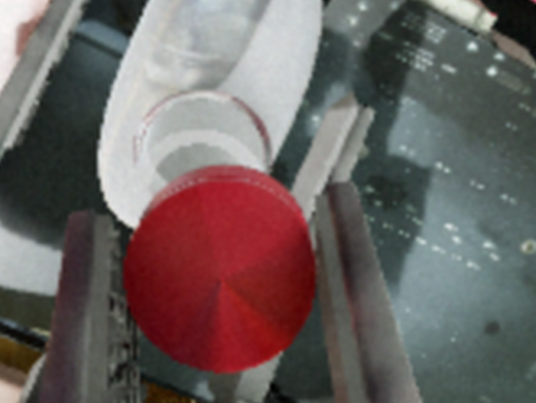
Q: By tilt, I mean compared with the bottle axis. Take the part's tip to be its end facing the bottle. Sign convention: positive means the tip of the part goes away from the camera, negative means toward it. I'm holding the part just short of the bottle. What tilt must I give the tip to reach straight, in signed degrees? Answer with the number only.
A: -16.2
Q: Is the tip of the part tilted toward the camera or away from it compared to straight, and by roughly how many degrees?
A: Away from the camera, 16.2°
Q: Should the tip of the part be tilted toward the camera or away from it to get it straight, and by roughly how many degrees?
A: Toward the camera, 16.2°
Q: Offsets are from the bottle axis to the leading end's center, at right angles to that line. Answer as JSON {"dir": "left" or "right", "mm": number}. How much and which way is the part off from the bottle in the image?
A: {"dir": "right", "mm": 5}
